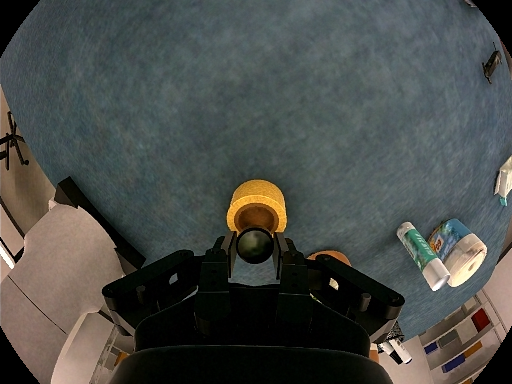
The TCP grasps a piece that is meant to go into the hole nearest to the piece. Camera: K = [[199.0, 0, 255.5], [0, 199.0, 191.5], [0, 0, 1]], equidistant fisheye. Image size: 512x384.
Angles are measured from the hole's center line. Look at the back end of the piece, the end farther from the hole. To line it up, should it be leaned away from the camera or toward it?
Away

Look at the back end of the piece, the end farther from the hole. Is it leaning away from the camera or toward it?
Toward it

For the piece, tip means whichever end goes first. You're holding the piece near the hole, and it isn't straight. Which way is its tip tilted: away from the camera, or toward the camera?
away

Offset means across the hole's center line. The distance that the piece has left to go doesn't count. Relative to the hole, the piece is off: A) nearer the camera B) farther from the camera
B

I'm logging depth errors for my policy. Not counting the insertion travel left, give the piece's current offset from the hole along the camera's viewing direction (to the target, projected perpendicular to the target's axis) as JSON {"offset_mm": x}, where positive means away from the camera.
{"offset_mm": 9}

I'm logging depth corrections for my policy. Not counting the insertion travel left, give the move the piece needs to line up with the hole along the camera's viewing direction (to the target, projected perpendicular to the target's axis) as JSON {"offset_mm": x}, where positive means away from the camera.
{"offset_mm": -9}
